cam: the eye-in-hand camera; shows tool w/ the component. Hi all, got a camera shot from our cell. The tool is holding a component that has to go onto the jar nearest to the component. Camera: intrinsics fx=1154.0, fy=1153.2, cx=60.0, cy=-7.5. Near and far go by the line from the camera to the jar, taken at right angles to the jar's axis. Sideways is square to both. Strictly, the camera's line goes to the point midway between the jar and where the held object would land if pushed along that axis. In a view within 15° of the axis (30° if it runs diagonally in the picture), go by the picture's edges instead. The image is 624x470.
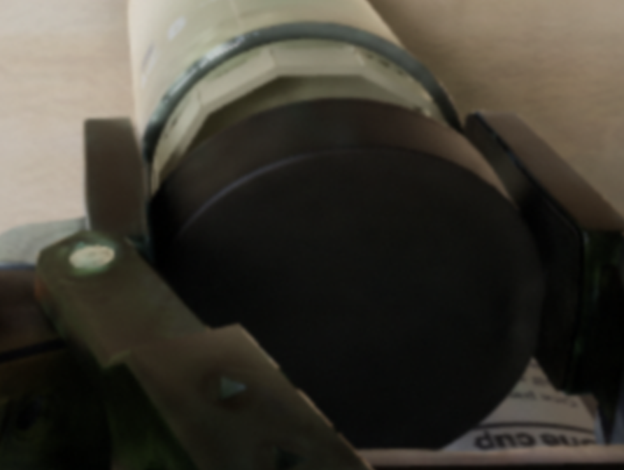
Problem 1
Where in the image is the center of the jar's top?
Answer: [315, 211]
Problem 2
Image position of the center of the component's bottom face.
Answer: [320, 266]
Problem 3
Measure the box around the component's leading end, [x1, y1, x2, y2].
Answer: [130, 96, 513, 416]
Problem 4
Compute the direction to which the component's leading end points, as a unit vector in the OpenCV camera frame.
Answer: [-0.02, -0.39, 0.92]
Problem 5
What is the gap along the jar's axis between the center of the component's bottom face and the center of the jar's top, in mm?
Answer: 10 mm
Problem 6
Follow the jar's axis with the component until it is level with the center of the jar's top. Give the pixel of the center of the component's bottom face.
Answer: [306, 229]
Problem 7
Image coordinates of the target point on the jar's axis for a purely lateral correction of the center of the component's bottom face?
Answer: [329, 248]
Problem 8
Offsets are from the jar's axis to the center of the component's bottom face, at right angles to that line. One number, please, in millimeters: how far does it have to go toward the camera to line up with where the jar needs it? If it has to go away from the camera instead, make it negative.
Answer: +2 mm
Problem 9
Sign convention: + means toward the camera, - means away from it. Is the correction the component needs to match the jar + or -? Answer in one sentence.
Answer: The correction is +.
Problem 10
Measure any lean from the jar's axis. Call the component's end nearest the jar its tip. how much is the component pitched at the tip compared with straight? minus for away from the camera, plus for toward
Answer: +7°
